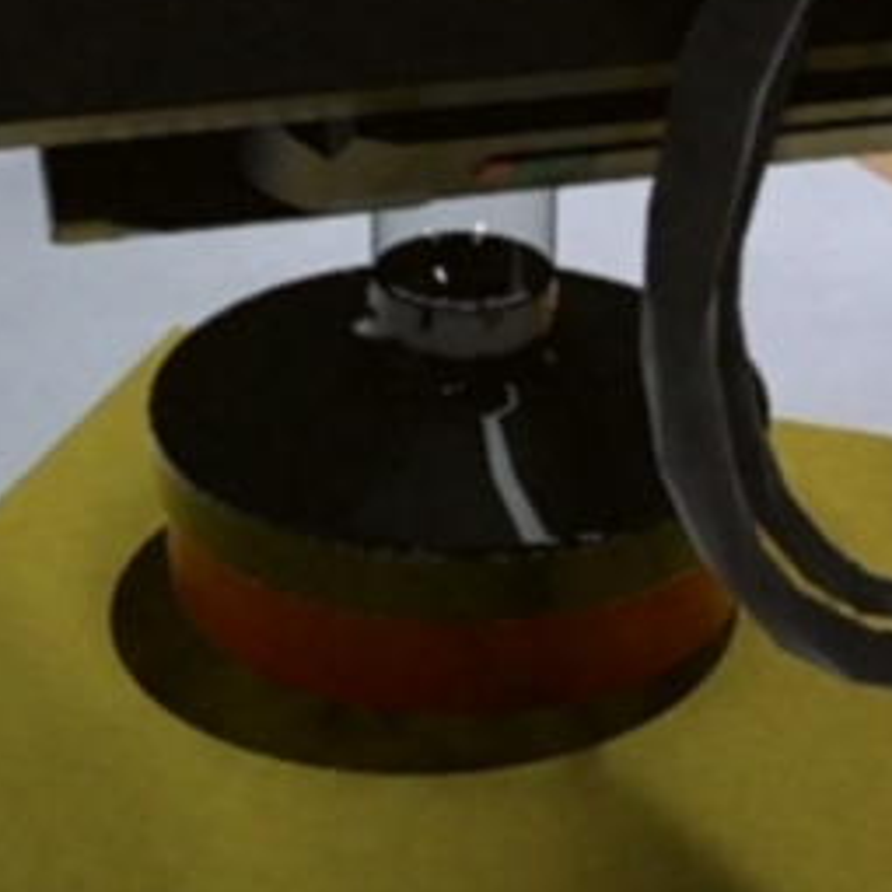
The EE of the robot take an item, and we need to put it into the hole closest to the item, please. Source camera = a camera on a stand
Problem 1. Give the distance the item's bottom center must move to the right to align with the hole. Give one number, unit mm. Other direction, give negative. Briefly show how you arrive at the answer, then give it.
Bottom at (460, 553), hole at (427, 597)
Gap along the axis ≈ 0.9 mm
Pushed straight in, it lands at (460, 561)
Its miss has a component of 33.7 px to the right
Scale that way ≈ 11.7 px/mm
Offset = 33.7 / 11.7 = 2.9 mm
So: -2.9

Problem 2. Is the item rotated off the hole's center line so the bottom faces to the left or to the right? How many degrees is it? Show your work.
Bottom at (460, 553)
30 mm back along its center line: (464, 240)
If it were straight, that would be at (459, 237)
The difference has a component of 5.1 px to the right
At about 12.27 px/mm, that's 5.1 / 12.27 = 0.4 mm
Its top leans asin(0.4 / 30) = 1° that way, so its bottom points to the left
So: left, 1°

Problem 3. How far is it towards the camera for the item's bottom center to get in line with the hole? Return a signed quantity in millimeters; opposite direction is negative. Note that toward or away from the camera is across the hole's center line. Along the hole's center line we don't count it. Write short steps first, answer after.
Bottom at (460, 553), hole at (427, 597)
Gap along the axis ≈ 0.9 mm
Pushed straight in, it lands at (460, 561)
Its miss has a component of 34.7 px further from the camera
Scale that way ≈ 5.98 px/mm
Offset = 34.7 / 5.98 = 5.8 mm
So: 5.8

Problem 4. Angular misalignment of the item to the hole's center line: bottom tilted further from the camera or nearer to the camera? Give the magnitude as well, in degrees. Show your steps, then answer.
Bottom at (460, 553)
30 mm back along its center line: (464, 240)
If it were straight, that would be at (459, 237)
The difference has a component of 3.2 px nearer to the camera
At about 4.99 px/mm, that's 3.2 / 4.99 = 0.6 mm
Its top leans asin(0.6 / 30) = 1° that way, so its bottom points further from the camera
So: further, 1°

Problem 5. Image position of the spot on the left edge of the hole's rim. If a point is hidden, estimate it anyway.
(110, 602)

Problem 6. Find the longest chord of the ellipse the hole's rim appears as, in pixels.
628 px

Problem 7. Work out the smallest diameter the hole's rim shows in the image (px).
324 px

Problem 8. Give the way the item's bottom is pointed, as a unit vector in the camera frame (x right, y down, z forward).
[-0.06, 0.88, 0.47]
